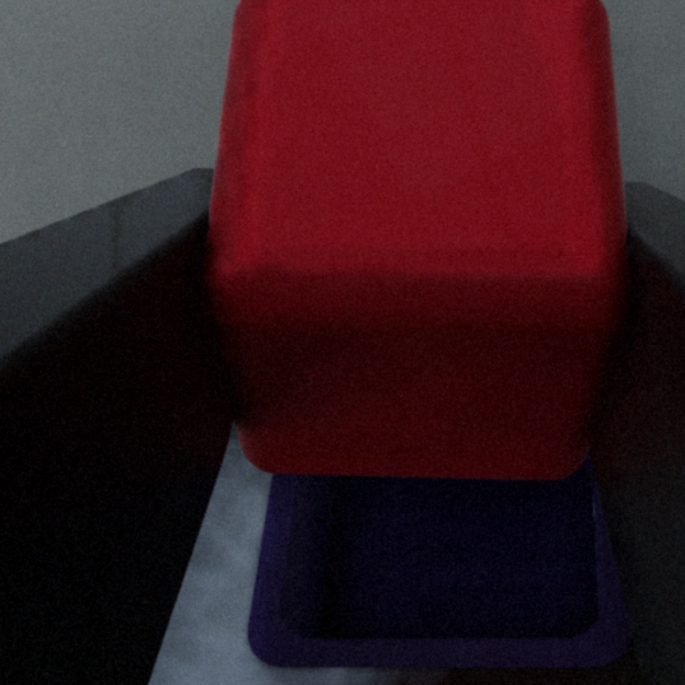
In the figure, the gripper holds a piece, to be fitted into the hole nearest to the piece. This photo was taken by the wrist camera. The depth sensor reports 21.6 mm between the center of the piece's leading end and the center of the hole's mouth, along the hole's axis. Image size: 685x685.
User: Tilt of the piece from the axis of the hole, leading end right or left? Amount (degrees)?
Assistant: 5° left

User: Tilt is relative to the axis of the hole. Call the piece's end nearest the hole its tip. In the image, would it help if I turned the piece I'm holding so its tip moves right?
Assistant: Yes

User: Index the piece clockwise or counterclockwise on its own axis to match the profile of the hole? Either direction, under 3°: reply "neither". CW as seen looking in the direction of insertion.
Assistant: neither

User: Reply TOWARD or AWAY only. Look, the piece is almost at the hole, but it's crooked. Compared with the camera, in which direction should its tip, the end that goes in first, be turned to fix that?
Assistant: TOWARD

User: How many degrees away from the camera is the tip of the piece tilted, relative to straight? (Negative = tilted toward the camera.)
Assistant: 14°

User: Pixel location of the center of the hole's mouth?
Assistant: (441, 495)

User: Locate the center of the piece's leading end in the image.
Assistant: (415, 331)

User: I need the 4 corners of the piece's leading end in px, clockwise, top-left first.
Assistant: (271, 195), (564, 200), (580, 488), (245, 480)

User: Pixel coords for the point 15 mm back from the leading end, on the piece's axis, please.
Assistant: (416, 225)

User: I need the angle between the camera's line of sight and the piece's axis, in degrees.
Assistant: 29

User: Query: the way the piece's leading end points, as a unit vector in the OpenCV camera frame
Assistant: [0.02, 0.54, 0.84]

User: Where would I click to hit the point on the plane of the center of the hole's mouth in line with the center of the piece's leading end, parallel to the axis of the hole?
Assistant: (444, 493)

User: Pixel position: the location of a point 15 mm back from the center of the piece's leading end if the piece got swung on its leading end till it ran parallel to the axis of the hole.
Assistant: (389, 188)
